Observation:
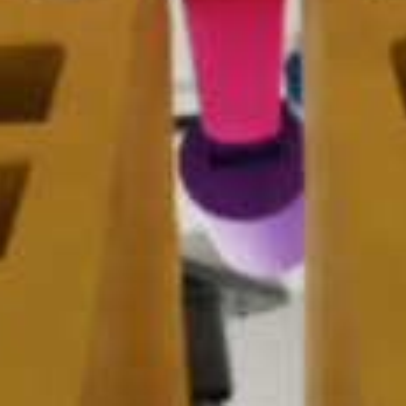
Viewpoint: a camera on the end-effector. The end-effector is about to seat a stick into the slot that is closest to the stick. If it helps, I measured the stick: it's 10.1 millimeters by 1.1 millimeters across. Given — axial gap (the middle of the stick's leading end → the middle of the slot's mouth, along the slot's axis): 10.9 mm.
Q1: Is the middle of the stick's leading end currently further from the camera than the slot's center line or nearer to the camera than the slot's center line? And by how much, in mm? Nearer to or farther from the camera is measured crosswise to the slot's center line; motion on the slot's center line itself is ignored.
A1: 2 mm nearer

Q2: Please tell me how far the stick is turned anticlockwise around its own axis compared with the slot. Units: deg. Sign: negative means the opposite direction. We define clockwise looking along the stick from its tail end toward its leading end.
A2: -6.1

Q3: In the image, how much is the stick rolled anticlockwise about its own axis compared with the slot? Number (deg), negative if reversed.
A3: -6.1
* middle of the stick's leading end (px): [241, 139]

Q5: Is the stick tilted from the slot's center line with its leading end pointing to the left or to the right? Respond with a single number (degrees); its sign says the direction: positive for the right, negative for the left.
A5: -5.0
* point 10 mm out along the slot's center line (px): [236, 130]
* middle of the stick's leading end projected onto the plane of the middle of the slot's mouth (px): [250, 166]

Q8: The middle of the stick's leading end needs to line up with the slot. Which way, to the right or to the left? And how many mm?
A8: 0 mm

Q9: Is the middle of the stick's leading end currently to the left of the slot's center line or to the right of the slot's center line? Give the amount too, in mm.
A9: 0 mm

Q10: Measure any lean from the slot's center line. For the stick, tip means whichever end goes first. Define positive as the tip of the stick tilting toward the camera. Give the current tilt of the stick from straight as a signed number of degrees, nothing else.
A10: -2.0
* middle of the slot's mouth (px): [244, 156]
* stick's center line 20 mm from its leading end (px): [238, 75]
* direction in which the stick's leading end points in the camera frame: [0.01, 0.43, 0.90]
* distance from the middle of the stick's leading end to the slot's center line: 2 mm
